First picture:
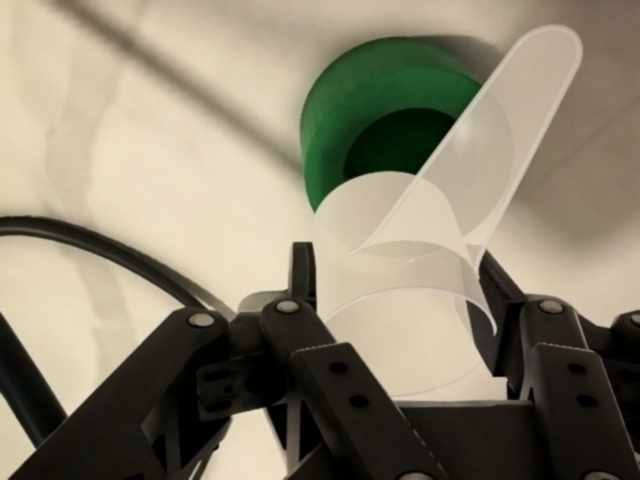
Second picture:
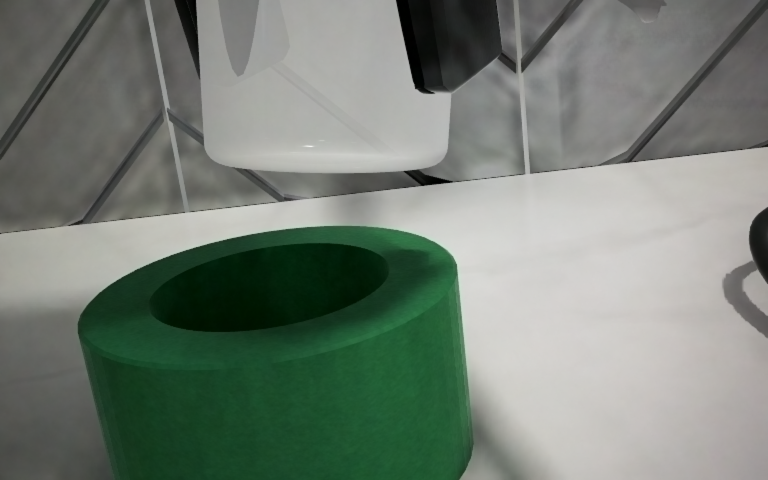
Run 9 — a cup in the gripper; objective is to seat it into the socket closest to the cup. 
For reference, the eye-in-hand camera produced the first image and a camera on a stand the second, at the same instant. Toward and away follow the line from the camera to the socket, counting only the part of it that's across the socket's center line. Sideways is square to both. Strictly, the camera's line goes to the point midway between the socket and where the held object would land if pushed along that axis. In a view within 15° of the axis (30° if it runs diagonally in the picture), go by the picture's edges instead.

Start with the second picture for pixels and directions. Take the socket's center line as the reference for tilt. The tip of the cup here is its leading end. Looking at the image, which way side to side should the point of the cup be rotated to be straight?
Right

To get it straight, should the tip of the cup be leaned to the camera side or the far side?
Lean it 7° to the far side.

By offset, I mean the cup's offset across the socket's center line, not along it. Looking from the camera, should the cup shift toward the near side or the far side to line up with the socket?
Far side

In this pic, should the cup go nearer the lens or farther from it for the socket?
Farther

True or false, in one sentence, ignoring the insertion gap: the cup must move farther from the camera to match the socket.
True, it must move farther from the camera.

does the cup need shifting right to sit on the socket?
no

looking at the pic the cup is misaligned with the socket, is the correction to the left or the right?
to the left
